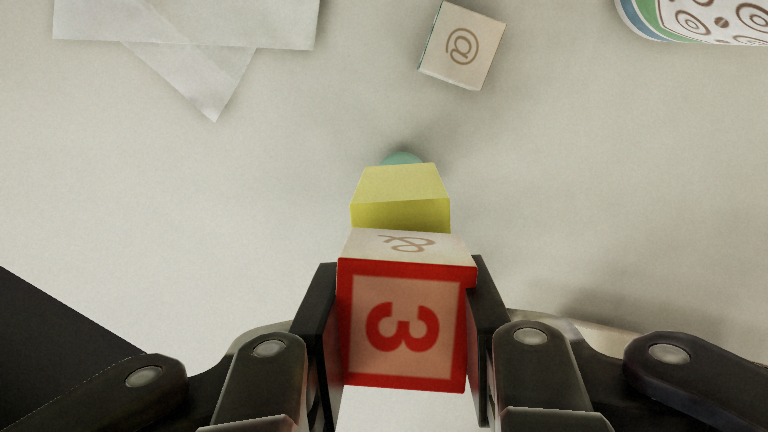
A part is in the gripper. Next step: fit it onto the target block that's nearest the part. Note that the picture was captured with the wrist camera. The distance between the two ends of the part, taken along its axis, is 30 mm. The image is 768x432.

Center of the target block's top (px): (402, 248)
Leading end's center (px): (401, 281)
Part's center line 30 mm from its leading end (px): (402, 328)
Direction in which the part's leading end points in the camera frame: [0.03, -0.19, 0.98]

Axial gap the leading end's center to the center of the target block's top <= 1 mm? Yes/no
No
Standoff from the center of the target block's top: 6.1 mm
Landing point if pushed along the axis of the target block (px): (401, 273)

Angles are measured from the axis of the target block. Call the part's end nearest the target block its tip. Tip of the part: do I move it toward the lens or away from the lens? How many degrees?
Toward the lens, 5°

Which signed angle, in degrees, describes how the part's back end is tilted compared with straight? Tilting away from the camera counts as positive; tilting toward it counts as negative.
-5°

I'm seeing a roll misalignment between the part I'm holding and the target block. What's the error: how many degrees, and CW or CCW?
7° CW

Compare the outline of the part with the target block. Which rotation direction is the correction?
Counterclockwise

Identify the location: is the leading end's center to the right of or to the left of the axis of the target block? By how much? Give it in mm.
Left, 0.1 mm

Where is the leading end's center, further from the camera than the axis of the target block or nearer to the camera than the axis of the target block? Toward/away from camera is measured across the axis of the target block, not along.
Further

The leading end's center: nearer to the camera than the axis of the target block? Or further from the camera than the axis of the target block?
Further

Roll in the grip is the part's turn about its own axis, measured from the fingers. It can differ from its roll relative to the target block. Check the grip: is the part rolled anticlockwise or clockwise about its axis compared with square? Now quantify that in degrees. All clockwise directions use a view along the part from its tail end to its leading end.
Clockwise, 8°
